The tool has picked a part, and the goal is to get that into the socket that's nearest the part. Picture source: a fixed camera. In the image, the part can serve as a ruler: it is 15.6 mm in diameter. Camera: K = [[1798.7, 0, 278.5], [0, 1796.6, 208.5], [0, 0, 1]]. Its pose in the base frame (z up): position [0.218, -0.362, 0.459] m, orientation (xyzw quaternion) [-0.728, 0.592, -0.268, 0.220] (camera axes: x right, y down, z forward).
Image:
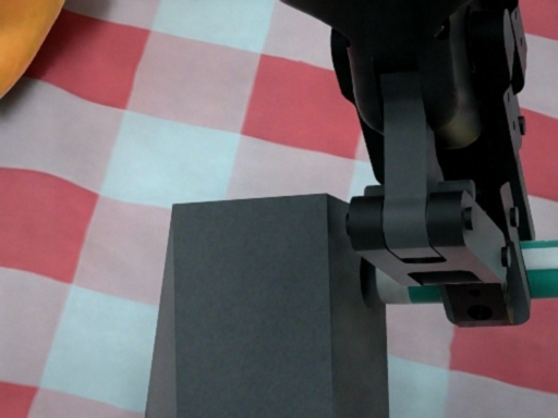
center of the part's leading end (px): [380, 277]
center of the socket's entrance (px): [368, 279]
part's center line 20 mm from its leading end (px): [453, 274]
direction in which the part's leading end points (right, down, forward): [-0.96, 0.06, 0.28]
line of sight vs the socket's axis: 75°
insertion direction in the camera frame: [-0.95, 0.07, 0.30]
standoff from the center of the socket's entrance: 2.2 mm
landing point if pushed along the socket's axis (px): [372, 277]

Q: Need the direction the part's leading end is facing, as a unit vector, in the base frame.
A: [-0.01, 0.93, -0.37]

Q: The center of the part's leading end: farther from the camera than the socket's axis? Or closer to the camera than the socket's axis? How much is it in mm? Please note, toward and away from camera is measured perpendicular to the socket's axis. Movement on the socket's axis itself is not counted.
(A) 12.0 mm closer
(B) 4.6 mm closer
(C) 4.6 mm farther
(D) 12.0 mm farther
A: C

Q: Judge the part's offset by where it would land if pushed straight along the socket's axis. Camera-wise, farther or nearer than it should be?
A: Farther

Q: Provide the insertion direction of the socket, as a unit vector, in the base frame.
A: [0.00, 0.92, -0.39]

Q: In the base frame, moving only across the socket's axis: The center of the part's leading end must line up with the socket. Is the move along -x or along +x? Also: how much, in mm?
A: 3.2 mm -x
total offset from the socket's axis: 4.6 mm
